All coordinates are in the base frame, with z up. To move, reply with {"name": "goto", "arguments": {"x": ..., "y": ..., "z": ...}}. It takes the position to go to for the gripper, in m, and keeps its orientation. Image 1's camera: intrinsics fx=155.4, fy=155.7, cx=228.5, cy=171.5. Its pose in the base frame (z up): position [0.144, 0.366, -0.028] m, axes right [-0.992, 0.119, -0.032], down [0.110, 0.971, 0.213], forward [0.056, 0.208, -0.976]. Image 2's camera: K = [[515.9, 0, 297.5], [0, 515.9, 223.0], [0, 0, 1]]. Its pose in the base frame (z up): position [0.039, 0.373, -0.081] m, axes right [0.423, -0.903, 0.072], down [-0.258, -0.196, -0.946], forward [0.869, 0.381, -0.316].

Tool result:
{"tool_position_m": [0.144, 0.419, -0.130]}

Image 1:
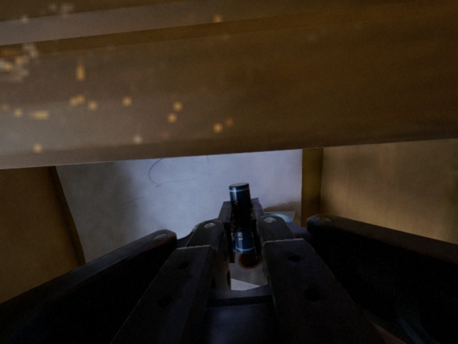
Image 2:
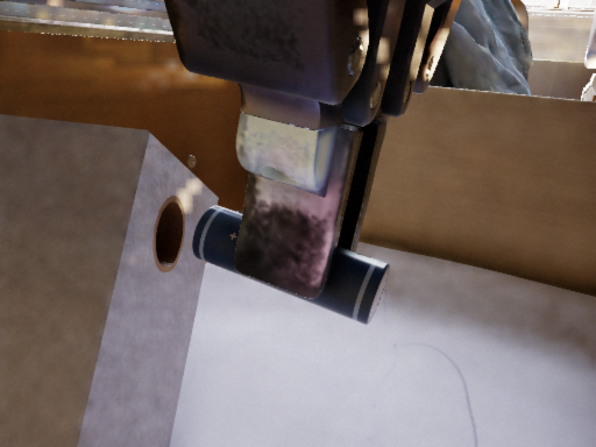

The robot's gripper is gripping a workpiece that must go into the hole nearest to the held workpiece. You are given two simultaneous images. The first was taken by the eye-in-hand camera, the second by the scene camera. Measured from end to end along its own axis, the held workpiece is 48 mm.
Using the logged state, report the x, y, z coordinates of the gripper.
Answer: [0.144, 0.419, -0.130]
